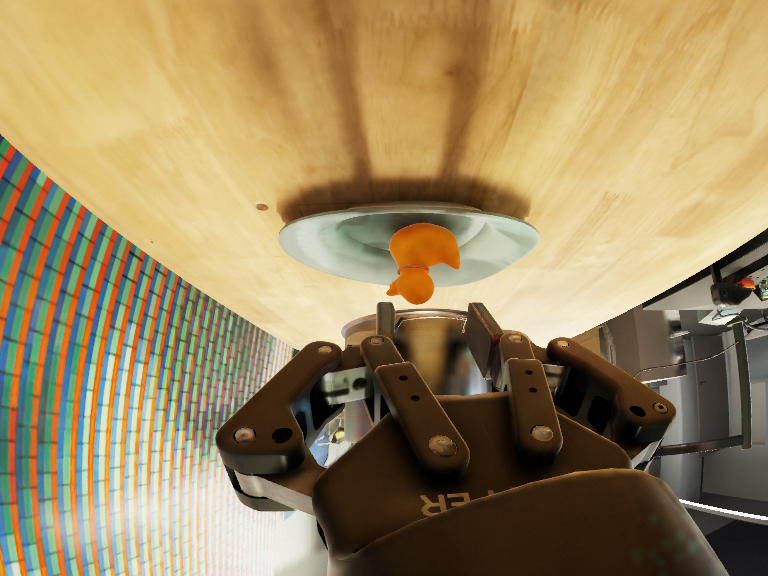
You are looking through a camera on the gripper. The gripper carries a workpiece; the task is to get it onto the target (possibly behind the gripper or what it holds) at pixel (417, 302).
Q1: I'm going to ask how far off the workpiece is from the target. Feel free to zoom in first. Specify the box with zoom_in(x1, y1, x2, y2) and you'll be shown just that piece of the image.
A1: zoom_in(270, 210, 510, 450)
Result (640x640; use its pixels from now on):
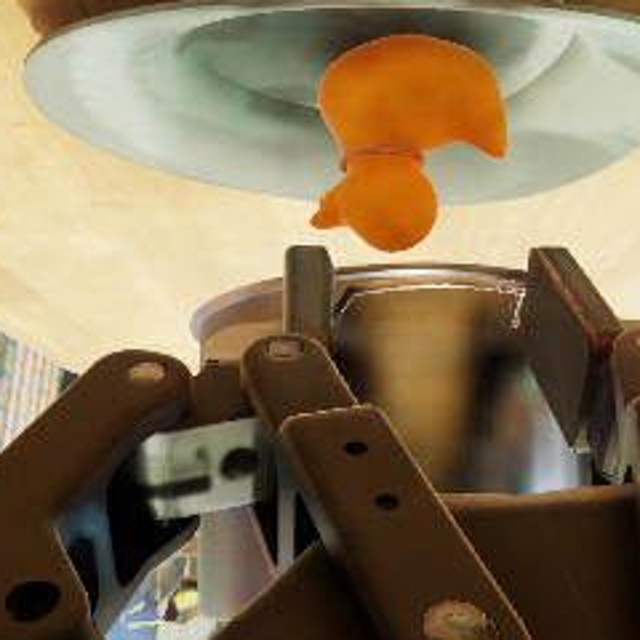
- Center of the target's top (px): [392, 246]
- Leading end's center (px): [391, 325]
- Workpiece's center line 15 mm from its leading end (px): [393, 386]
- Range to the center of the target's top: 22.9 cm
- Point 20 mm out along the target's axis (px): [392, 326]
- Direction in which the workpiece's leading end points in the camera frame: [-0.01, -0.92, 0.38]
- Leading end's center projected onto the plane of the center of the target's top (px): [391, 245]
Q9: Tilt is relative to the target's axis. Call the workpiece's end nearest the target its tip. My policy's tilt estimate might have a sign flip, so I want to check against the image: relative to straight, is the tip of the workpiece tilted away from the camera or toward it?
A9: The tip is tilted away from the camera.
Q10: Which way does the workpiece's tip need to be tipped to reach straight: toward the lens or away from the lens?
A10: Toward the lens, by 3°.
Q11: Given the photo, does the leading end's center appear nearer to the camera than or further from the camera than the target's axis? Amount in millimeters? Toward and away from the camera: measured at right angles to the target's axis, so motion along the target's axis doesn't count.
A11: Can't tell exactly from this view: somewhere between 8.0 mm nearer and 2.0 mm further. A closer look or another angle would help.
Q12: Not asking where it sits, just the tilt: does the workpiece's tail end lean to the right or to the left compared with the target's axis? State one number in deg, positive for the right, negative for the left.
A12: 2
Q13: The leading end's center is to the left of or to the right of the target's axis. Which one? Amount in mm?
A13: Left, 0.3 mm
